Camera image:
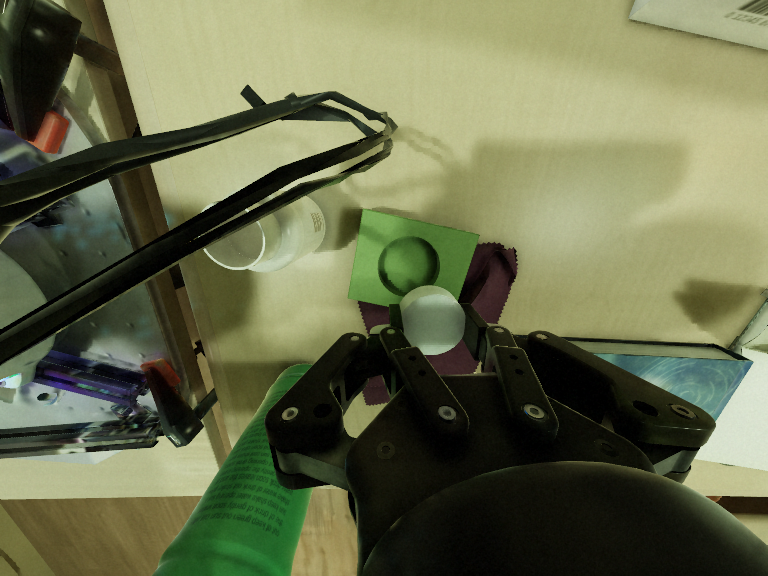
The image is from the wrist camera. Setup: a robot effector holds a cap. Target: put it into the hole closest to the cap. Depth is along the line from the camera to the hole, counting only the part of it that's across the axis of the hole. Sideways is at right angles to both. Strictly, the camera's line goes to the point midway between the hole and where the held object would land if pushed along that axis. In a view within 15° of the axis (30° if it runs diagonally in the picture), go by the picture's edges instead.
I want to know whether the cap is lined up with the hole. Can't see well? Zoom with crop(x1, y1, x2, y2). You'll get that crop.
crop(290, 180, 520, 410)
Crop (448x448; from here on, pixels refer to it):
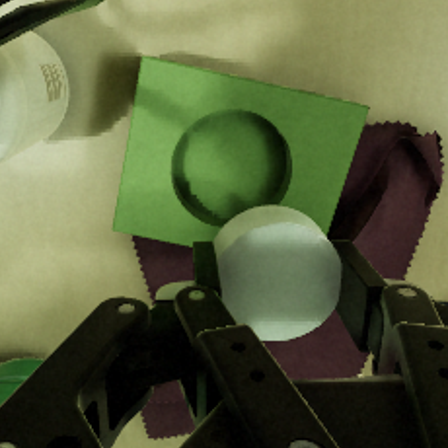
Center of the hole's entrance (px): (231, 171)
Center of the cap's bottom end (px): (268, 262)
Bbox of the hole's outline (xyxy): [170, 109, 292, 227]
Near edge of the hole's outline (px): (210, 113)
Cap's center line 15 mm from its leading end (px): (275, 280)
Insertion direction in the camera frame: [0.02, -0.32, 0.95]
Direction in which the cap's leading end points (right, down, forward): [0.00, -0.32, 0.95]
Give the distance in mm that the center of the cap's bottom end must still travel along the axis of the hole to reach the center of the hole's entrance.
Unclear from nearly end-on: roughly 14 to 34 mm. A look from the side would settle it.
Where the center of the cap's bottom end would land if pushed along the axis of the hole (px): (260, 239)
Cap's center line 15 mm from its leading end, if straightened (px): (275, 280)
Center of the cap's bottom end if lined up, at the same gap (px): (236, 186)
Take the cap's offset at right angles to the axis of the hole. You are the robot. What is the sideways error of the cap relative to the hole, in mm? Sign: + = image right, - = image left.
+1.9 mm
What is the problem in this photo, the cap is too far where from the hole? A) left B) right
B
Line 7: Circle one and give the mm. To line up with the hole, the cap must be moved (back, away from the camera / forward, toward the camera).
Forward, toward the camera, 31.7 mm
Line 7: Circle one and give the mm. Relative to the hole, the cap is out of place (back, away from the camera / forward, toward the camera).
Back, away from the camera, 31.7 mm
